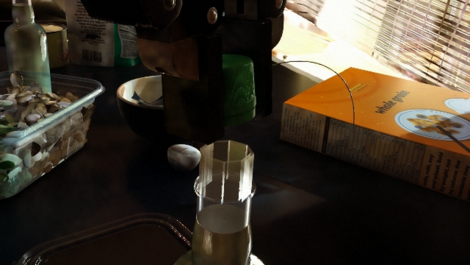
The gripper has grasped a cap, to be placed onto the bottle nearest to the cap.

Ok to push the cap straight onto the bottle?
No. Swing the cap's top 7° right and 3° to the near side, pivoting on its lower end. Move the cap 2.4 mm right and 2.5 mm to the near side. Then push it straight on.
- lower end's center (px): (222, 116)
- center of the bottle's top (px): (226, 150)
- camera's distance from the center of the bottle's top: 18.7 cm
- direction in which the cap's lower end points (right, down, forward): [0.07, 0.93, 0.35]
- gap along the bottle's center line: 13.1 mm
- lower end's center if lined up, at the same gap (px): (228, 119)
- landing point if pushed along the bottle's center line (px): (220, 147)
